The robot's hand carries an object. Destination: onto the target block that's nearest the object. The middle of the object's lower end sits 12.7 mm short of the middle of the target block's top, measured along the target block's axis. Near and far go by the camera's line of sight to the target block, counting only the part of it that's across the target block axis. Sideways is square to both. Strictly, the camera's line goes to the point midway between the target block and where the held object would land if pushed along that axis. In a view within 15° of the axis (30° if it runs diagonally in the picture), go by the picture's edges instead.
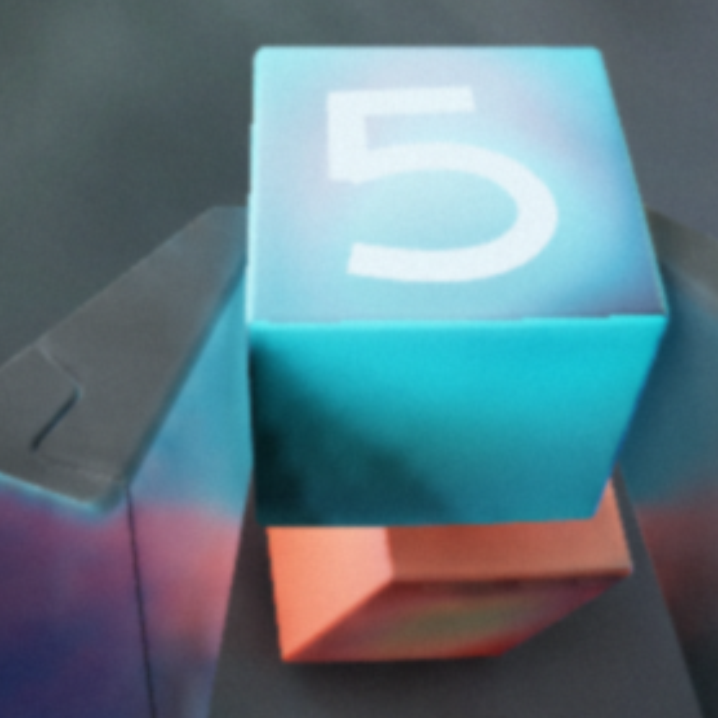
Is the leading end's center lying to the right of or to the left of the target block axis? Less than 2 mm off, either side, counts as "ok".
Left

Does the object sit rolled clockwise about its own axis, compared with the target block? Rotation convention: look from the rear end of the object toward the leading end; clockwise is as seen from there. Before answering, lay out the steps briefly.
Across its leading end, its midline runs from (258, 390) to (573, 385)
Matched to the target block, that would run from (259, 408) to (569, 368)
So it's rolled about 8° clockwise
Answer: Yes

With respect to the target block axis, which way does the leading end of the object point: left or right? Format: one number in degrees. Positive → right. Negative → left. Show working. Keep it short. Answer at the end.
Leading end at (417, 389)
20 mm back along its center line: (435, 252)
If it were straight, that would be at (523, 275)
The difference has a component of 76.8 px left
At about 12.0 px/mm, that's 76.8 / 12.0 = 6.4 mm
Its rear end leans asin(6.4 / 20) = 19° that way, so its leading end points right
Answer: 19

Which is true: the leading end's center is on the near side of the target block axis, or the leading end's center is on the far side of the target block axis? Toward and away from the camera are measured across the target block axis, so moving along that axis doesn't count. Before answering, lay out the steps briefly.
Leading end at (417, 389), target block at (494, 449)
Gap along the axis ≈ 12.7 mm
Pushed straight on, it lands at (363, 447)
Its miss has a component of 92.2 px to the near side
Scale that way ≈ 7.51 px/mm
Offset = 92.2 / 7.51 = 12.3 mm
Answer: Near side

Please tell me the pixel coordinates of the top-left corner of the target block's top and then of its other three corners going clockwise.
(347, 319), (577, 339), (638, 573), (389, 581)

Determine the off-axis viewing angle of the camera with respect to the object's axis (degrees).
35
